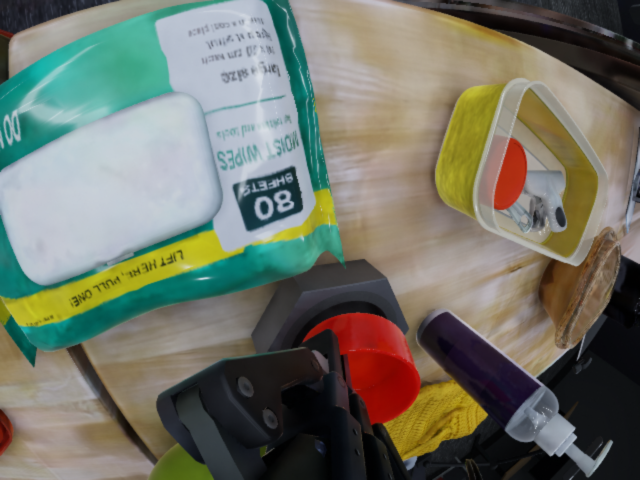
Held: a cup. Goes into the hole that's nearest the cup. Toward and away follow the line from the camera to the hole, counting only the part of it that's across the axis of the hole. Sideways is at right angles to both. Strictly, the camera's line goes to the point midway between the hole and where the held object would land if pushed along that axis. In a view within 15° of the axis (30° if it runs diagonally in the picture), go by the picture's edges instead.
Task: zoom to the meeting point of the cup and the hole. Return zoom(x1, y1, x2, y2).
zoom(220, 240, 450, 470)
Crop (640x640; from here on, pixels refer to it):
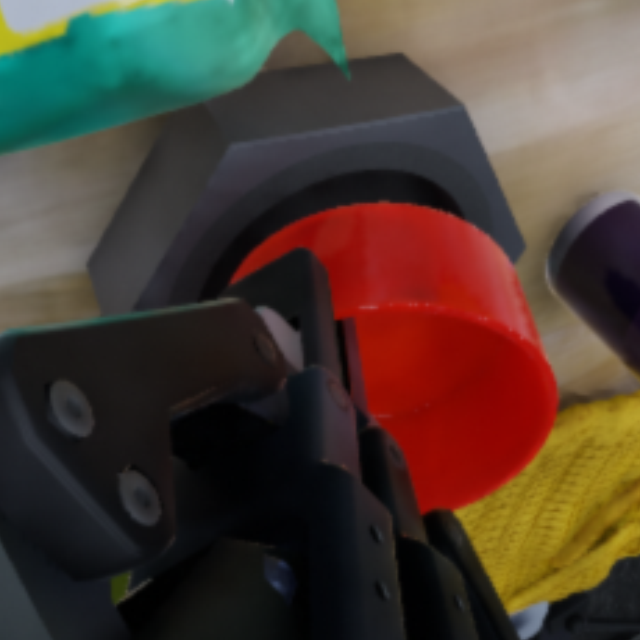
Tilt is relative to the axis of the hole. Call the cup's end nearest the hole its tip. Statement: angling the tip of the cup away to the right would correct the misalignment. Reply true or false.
false
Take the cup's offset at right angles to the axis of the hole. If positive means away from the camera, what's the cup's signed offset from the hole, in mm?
-8 mm
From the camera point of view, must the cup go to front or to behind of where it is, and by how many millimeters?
To behind, 8 mm
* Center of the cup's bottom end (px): (372, 319)
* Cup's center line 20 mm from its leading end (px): (378, 380)
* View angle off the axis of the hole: 47°
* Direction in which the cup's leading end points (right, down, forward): [0.02, -0.38, 0.93]
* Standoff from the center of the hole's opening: 19 mm
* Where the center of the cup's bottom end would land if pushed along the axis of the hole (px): (339, 273)
